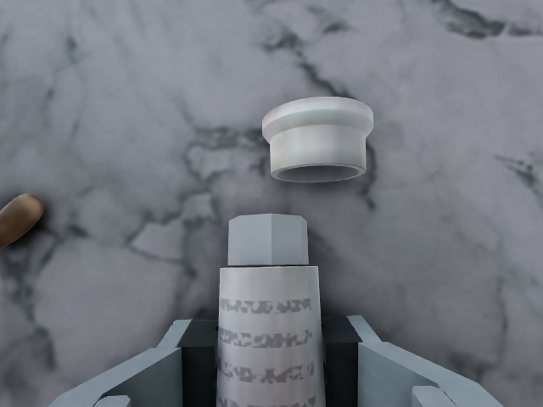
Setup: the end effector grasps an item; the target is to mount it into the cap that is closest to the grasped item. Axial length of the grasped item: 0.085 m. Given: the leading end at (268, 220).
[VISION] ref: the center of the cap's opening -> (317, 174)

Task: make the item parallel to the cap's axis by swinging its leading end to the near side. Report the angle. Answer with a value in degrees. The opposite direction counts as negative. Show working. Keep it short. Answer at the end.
If it were straight, the item would be seen about 88° from end-on
It's seen about 81° from end-on
Its tail end leans 88 - 81 = 7° to the near side, so its leading end points to the far side
=> +7

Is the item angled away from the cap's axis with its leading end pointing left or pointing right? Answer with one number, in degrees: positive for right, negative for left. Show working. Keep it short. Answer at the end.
Leading end at (268, 220)
30 mm back along its center line: (269, 325)
If it were straight, that would be at (268, 321)
The difference has a component of 2.0 px right
At about 3.43 px/mm, that's 2.0 / 3.43 = 0.6 mm
Its tail end leans asin(0.6 / 30) = 1° that way, so its leading end points left
=> -1

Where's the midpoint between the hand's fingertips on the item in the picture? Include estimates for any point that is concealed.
(269, 337)

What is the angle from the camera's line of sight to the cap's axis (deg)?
79

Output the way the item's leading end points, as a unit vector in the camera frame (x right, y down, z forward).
[-0.02, -0.97, 0.23]

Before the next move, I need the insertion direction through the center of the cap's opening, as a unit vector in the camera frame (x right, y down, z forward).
[-0.01, -1.00, 0.09]

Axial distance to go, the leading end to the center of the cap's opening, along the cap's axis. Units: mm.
14.1 mm

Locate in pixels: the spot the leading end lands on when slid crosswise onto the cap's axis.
(318, 220)
